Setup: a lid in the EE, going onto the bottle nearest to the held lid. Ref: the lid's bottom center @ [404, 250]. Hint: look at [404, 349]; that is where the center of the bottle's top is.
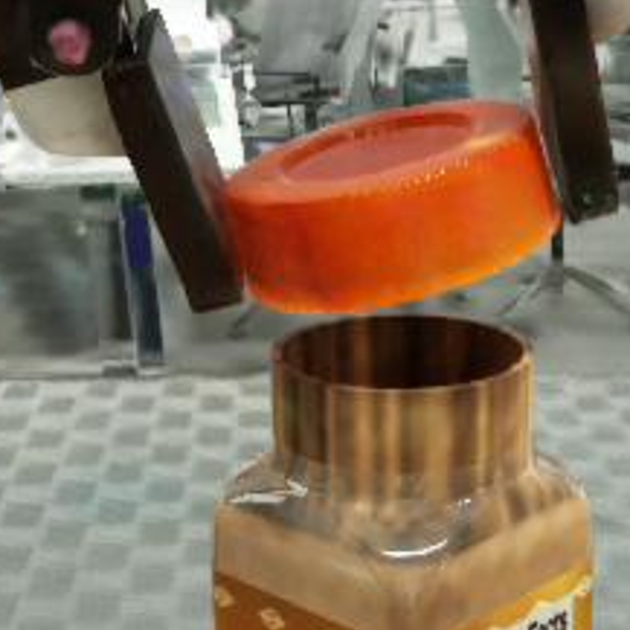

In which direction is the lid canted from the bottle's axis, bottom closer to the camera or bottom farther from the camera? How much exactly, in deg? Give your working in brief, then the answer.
If it were straight, the lid would be seen about 76° from end-on
It's seen about 73° from end-on
Its rear end leans 76 - 73 = 3° closer to the camera, so its bottom points farther from the camera
Answer: farther, 3°
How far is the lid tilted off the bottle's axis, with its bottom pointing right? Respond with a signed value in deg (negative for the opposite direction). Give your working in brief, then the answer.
Bottom at [404, 250]
10 mm back along its center line: [387, 182]
If it were straight, that would be at [404, 179]
The difference has a component of 16.9 px left
At about 7.3 px/mm, that's 16.9 / 7.3 = 2.3 mm
Its rear end leans asin(2.3 / 10) = 13° that way, so its bottom points right
Answer: 13
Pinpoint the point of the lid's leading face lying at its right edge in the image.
[561, 214]
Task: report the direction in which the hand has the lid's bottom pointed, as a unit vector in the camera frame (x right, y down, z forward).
[0.21, 0.92, 0.32]
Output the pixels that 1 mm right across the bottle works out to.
7.1
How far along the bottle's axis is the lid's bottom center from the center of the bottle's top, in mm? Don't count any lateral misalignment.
14.3 mm
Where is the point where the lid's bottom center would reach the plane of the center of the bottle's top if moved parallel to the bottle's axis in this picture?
[405, 348]
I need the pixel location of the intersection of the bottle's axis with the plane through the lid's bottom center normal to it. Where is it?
[403, 250]
